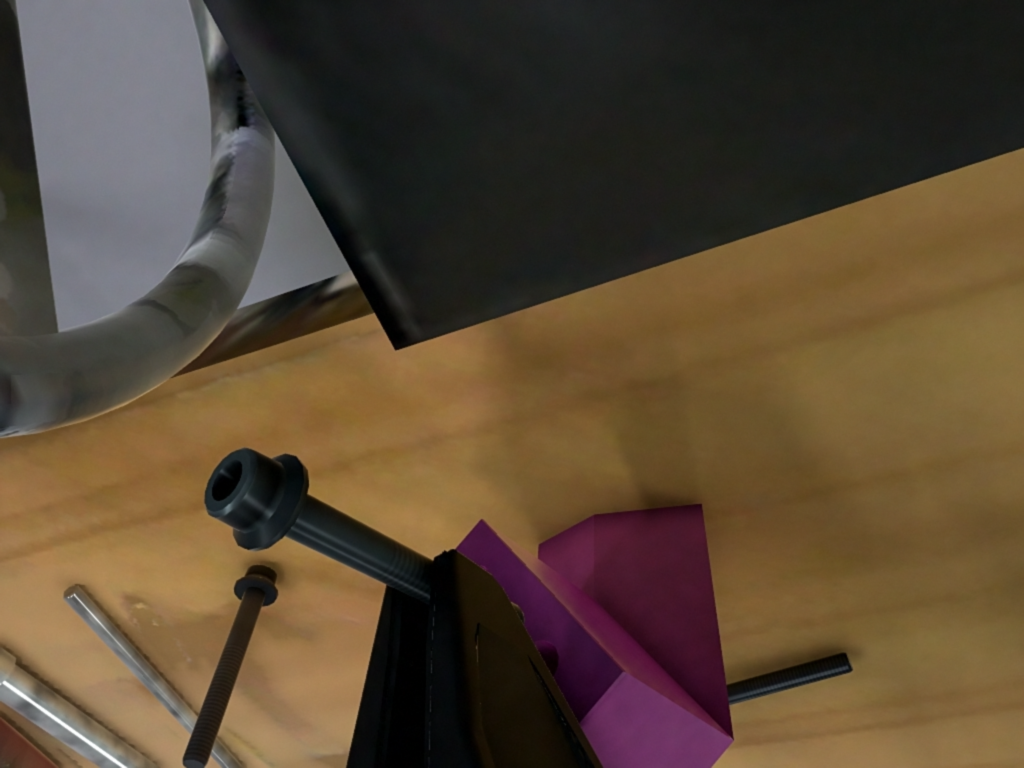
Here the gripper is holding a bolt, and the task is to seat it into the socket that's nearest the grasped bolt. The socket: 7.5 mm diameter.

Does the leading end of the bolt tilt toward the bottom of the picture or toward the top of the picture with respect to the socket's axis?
Up
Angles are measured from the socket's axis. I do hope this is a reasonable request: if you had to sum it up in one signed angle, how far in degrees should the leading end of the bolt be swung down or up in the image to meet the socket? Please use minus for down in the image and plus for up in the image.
-2.5°
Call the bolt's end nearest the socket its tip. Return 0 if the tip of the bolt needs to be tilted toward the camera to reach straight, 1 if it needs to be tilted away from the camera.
1
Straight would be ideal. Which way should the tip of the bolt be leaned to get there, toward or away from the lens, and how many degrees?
Away from the lens, 1.8°
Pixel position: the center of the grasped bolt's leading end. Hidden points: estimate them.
(511, 623)
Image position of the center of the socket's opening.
(538, 663)
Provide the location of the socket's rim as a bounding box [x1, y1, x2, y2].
[519, 640, 558, 686]
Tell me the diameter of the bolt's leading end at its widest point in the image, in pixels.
38 px
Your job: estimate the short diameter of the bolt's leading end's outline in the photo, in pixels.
28 px
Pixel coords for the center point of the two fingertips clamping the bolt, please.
(479, 597)
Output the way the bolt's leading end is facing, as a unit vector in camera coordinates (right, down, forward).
[0.58, 0.48, 0.65]
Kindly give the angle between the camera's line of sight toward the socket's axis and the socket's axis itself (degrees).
35.9°
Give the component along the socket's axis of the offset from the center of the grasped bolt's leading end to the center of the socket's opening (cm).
1.06 cm
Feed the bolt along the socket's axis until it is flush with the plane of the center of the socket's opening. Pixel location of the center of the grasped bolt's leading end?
(546, 643)
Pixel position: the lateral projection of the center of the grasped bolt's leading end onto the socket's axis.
(503, 643)
